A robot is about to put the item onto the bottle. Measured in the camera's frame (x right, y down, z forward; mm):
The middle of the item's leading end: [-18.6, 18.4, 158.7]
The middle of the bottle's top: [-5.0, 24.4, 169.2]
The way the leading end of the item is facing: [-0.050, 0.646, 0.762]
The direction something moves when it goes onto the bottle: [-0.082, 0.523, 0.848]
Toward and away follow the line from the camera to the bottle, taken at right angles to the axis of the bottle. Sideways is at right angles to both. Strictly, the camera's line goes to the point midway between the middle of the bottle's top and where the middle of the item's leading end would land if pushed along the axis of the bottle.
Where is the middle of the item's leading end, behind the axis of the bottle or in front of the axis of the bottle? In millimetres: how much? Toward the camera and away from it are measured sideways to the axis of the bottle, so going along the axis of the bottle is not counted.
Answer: in front, 0.6 mm
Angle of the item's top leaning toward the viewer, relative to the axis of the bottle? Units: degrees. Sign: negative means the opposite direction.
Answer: -9
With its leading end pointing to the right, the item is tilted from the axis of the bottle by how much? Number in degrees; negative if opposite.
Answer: 2
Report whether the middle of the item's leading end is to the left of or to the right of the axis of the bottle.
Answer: left
